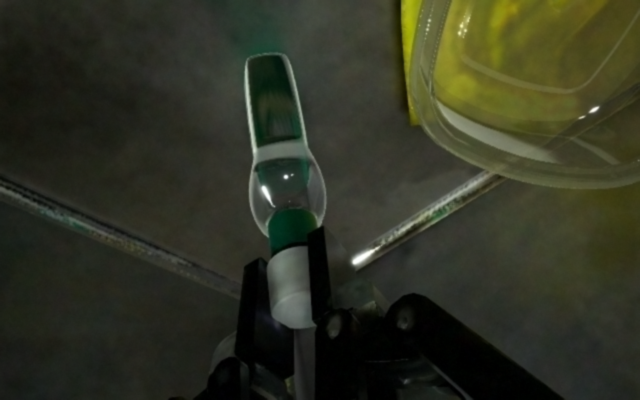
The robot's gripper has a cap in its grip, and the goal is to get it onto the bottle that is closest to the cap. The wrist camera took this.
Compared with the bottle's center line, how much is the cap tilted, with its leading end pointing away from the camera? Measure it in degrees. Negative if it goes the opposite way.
1
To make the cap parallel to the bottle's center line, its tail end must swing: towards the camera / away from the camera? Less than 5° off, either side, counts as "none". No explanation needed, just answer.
none
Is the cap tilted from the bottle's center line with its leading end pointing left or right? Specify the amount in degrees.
0°
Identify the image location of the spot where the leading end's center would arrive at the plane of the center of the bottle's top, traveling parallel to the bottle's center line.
(295, 250)
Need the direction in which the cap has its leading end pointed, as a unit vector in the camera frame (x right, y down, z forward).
[-0.17, -0.69, 0.71]
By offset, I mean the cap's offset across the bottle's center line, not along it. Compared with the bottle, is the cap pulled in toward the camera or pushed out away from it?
Pulled in
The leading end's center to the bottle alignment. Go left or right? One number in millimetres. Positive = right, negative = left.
0.2
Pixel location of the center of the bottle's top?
(297, 257)
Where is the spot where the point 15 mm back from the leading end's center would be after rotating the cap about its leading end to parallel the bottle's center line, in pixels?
(304, 302)
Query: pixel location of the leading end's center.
(298, 266)
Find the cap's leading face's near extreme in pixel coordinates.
(295, 246)
